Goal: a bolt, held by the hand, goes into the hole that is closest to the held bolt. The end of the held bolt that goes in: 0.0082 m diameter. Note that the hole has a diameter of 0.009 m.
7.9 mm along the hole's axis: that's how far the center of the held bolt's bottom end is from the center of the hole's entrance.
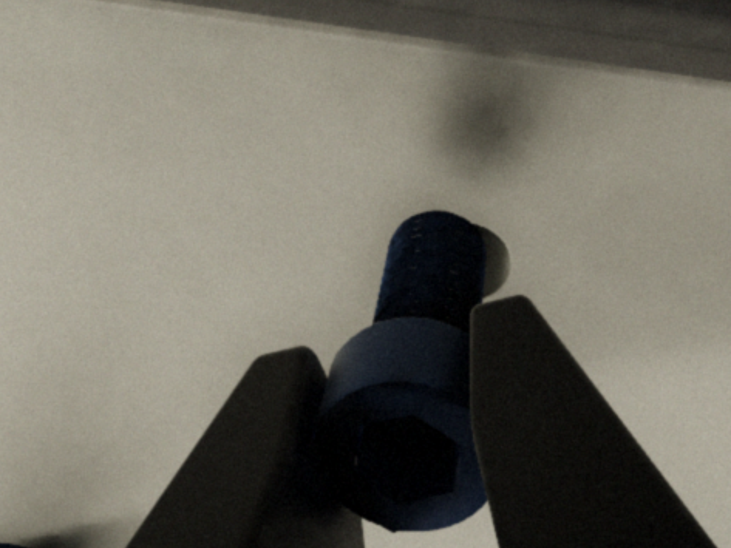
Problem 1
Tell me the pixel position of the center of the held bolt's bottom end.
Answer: (437, 249)
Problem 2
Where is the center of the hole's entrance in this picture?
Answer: (460, 263)
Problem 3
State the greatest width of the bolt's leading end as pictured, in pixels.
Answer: 99 px
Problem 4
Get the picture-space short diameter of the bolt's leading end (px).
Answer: 83 px
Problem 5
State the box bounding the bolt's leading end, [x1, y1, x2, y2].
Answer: [389, 207, 486, 290]
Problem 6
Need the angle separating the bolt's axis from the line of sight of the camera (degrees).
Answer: 30 degrees
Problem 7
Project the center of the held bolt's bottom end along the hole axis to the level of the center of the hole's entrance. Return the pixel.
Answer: (442, 196)
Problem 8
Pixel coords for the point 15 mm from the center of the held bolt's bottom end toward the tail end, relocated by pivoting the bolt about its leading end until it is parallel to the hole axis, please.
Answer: (427, 368)
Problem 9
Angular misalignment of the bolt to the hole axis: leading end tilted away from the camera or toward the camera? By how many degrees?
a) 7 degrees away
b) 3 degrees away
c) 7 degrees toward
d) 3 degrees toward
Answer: a
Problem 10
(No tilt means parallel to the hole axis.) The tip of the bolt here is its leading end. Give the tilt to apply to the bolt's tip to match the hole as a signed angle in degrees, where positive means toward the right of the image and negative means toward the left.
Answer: -2°
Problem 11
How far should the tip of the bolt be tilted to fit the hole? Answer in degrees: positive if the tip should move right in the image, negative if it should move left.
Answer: -2°
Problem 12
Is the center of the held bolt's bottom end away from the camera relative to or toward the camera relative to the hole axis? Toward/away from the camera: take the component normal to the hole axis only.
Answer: toward
